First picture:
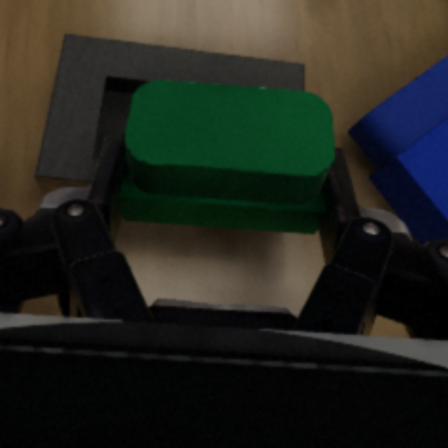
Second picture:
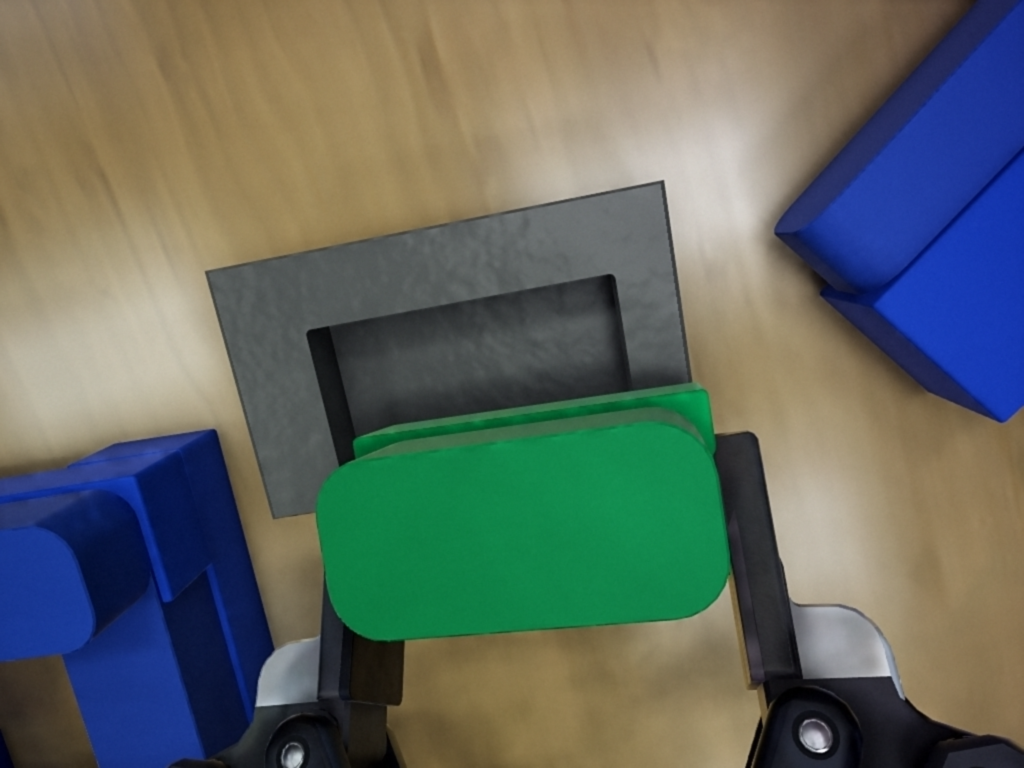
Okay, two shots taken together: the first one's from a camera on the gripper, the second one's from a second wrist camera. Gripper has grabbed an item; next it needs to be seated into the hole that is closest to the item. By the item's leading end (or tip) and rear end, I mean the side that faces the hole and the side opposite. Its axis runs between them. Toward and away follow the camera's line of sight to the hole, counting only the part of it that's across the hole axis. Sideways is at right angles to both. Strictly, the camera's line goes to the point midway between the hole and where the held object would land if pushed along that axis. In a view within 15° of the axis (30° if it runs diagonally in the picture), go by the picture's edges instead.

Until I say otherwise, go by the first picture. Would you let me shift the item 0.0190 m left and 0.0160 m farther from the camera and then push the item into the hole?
Not yet. Tilt the item's rear end 9° right and 7° closer to the camera, pivoting on its leading end. Then make that move, and guide it straight in.
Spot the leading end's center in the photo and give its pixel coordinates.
(222, 182)
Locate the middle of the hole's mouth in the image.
(188, 127)
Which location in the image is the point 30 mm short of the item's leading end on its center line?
(229, 140)
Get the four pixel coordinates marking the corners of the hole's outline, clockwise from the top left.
(106, 75), (275, 96), (273, 180), (91, 161)
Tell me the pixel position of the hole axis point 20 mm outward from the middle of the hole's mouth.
(194, 107)
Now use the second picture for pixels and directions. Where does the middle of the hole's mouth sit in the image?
(471, 380)
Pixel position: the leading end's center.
(549, 481)
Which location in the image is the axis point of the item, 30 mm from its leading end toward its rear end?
(522, 520)
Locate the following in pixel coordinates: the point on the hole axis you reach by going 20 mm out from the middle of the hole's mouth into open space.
(457, 403)
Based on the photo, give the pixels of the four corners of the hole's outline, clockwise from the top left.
(304, 330), (614, 272), (639, 429), (341, 477)
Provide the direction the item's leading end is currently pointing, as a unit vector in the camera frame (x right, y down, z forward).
[0.20, -0.07, 0.98]
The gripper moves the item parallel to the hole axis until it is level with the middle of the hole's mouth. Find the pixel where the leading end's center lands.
(550, 467)
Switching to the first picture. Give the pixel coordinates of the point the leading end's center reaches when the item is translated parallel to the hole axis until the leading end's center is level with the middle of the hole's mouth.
(218, 188)
